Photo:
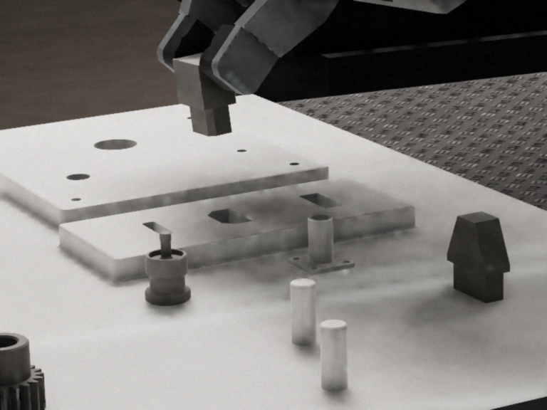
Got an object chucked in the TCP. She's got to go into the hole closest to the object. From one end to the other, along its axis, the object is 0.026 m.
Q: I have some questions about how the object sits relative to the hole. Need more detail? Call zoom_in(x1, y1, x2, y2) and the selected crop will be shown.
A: zoom_in(100, 10, 350, 260)
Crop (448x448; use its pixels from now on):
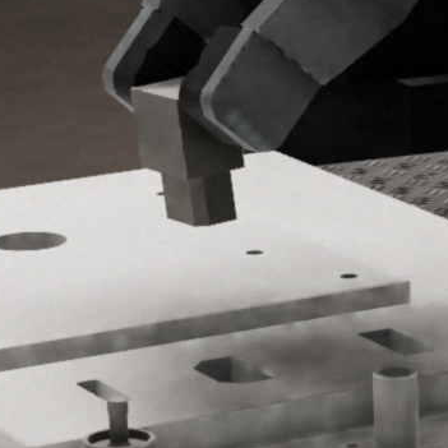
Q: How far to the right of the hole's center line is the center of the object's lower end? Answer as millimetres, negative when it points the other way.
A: -4.7
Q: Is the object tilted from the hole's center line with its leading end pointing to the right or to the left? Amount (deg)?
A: 6° right
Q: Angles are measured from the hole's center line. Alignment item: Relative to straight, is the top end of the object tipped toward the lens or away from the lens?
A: The top end is tipped 2° away from the lens.
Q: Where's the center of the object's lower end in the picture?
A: (199,218)
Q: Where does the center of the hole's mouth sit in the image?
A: (229,370)
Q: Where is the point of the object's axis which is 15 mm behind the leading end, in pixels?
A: (189,142)
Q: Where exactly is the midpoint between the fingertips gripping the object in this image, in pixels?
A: (176,126)
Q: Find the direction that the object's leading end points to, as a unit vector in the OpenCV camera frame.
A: [0.13, 0.96, 0.25]
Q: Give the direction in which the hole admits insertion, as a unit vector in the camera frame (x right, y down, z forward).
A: [0.03, 0.96, 0.27]
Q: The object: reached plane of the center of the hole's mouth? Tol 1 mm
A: No
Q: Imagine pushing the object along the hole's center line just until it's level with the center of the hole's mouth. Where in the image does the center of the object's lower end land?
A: (205,371)
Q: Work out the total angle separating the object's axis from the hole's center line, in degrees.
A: 6
